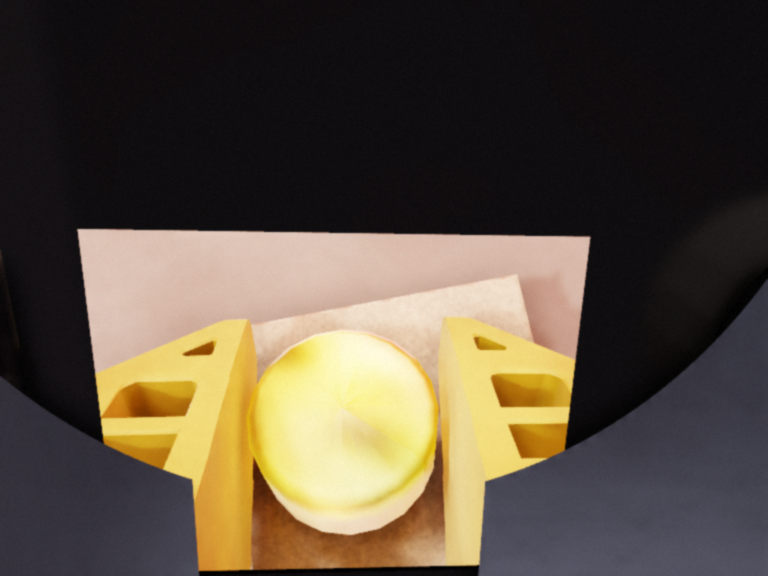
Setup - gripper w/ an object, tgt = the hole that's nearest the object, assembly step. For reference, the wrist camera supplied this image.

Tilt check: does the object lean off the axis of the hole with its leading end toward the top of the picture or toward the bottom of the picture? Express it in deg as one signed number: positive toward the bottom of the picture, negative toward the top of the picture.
20.7

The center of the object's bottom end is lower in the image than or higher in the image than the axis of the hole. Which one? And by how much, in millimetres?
0.2 mm lower
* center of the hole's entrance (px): (353, 443)
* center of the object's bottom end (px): (349, 445)
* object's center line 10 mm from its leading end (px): (345, 424)
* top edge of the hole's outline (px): (354, 360)
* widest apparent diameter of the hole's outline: 171 px
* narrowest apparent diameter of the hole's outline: 164 px
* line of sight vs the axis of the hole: 4.3 deg
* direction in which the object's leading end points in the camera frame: [0.03, 0.56, 0.83]

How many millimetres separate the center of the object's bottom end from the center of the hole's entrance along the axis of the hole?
Unclear from nearly end-on: probably 0 to 12 mm. A side view would help.
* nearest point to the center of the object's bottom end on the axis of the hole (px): (349, 444)
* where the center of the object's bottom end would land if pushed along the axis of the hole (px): (352, 444)
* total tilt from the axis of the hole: 20.7 deg
